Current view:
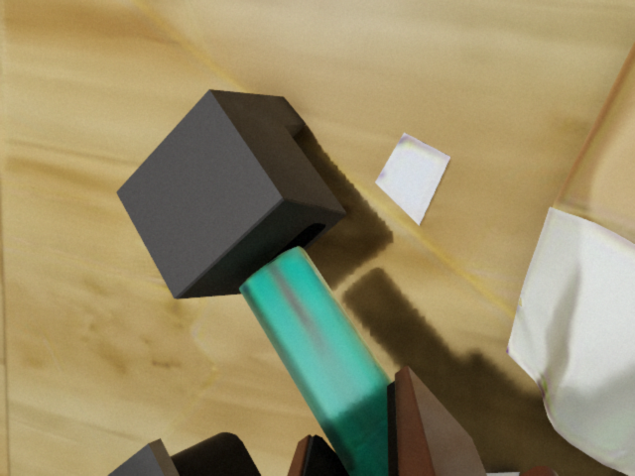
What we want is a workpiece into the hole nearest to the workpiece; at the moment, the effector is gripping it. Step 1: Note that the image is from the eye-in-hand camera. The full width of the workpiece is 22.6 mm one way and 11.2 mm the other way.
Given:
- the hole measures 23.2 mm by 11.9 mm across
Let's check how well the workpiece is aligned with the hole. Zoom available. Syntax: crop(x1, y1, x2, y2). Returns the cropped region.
crop(130, 136, 470, 476)
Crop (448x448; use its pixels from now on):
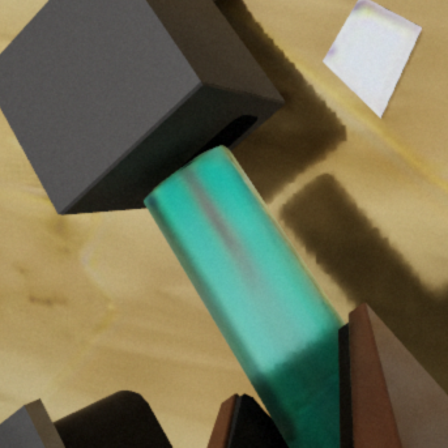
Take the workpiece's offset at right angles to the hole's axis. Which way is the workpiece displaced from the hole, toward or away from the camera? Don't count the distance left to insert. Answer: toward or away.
toward
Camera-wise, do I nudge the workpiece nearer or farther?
farther
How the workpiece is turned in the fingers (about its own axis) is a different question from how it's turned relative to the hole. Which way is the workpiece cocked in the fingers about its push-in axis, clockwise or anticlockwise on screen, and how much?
clockwise, 12°
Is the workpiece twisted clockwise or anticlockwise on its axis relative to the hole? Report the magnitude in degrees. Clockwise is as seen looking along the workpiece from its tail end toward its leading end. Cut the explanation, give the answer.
clockwise, 17°
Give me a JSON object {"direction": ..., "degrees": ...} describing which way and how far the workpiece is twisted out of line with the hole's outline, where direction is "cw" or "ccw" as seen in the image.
{"direction": "cw", "degrees": 17}
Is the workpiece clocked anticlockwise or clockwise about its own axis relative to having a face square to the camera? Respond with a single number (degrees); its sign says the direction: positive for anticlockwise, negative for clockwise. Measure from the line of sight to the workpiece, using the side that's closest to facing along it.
10
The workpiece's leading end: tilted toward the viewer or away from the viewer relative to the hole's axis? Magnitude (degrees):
away, 1°
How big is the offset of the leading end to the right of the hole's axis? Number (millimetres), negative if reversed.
-9.9
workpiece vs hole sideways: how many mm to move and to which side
9.9 mm, right
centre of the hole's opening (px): (217,145)
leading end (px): (184,170)
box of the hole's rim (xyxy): [178, 115, 257, 174]
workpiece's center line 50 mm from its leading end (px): (305,363)
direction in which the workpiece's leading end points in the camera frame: [-0.53, -0.78, 0.34]
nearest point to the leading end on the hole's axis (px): (224,155)
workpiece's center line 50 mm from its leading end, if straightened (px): (306,363)
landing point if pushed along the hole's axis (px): (177,159)
